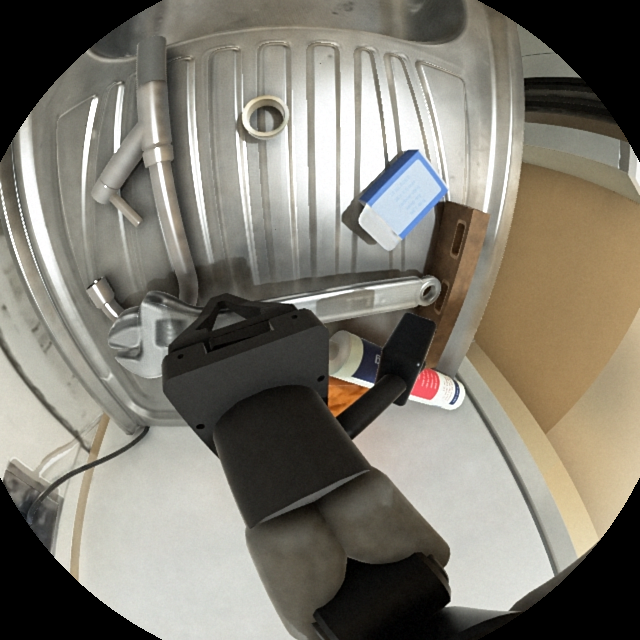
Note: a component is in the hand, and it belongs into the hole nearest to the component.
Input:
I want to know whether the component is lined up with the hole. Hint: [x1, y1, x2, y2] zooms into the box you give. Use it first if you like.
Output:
[350, 220, 480, 350]
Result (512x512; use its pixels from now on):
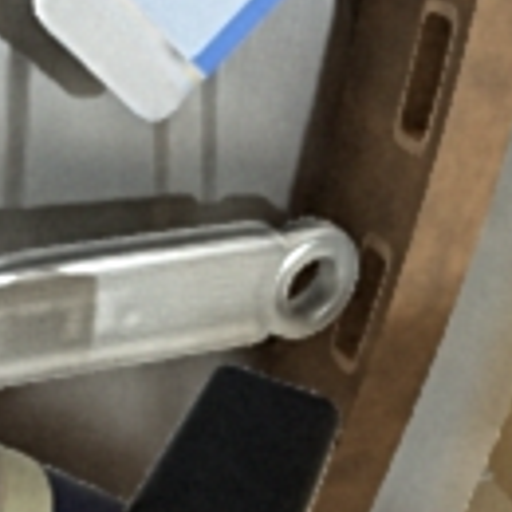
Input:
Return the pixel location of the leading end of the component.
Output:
(348, 271)
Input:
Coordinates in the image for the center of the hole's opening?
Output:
(359, 304)
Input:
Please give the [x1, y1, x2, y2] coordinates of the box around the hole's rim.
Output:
[335, 246, 385, 359]
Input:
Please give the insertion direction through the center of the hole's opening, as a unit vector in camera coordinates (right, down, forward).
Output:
[0.98, -0.06, 0.18]
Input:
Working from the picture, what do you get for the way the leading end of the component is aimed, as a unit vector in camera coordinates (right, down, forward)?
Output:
[0.97, -0.17, 0.19]
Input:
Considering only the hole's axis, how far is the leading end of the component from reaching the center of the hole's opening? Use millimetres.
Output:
1.9 mm
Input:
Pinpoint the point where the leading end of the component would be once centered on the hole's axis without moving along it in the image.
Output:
(353, 304)
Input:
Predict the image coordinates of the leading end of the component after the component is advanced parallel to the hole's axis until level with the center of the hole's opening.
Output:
(354, 271)
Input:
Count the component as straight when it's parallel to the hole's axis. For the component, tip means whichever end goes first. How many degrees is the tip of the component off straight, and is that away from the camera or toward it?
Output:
2°, away from the camera
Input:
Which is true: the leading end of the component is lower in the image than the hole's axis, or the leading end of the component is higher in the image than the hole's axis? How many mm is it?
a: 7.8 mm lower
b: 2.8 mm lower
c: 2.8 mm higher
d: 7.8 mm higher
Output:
d
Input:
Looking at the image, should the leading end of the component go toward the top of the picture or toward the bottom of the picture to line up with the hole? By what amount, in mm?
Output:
Down, 7.8 mm
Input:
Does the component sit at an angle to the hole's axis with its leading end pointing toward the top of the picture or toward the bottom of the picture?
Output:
Up
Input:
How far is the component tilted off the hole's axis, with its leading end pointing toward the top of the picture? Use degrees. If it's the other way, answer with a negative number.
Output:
7
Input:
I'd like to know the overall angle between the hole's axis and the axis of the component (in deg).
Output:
7°
